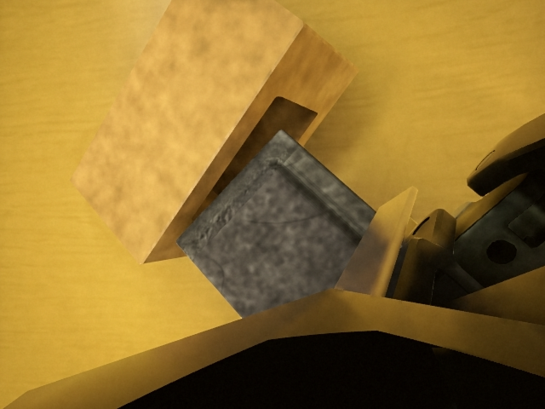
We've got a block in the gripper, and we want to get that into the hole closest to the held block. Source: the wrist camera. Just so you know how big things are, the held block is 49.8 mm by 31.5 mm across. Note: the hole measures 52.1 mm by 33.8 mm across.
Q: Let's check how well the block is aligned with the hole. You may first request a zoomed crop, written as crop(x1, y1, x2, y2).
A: crop(120, 40, 430, 350)
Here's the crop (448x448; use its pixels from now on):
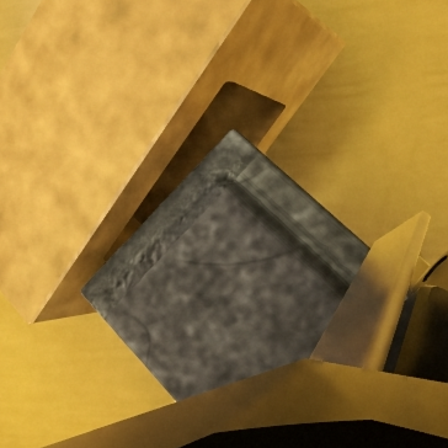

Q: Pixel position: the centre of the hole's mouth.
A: (197, 181)

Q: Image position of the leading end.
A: (176, 224)

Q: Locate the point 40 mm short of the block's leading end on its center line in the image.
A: (295, 343)

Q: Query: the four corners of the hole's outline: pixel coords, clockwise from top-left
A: (226, 78), (286, 105), (174, 258), (99, 263)

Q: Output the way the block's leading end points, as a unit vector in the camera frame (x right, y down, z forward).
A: [-0.67, -0.66, 0.34]

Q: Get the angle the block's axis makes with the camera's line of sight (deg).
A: 66.6°

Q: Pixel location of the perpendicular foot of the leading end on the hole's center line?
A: (211, 194)

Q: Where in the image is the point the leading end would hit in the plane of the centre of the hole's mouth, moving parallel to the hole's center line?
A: (162, 210)

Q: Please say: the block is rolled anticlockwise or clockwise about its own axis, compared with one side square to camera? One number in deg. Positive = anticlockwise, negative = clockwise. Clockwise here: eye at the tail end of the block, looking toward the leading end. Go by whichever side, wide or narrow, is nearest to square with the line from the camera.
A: 4.2

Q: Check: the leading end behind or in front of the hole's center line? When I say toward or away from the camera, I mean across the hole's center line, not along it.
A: in front

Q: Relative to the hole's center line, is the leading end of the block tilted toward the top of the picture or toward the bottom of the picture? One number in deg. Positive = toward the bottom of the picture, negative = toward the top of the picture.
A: -0.4

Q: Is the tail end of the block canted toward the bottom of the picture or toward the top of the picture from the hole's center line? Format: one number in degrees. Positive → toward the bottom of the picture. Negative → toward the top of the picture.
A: 0.4

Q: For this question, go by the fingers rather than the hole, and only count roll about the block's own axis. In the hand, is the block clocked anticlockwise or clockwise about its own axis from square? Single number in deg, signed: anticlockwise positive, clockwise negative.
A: -8.3

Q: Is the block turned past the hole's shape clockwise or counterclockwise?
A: clockwise
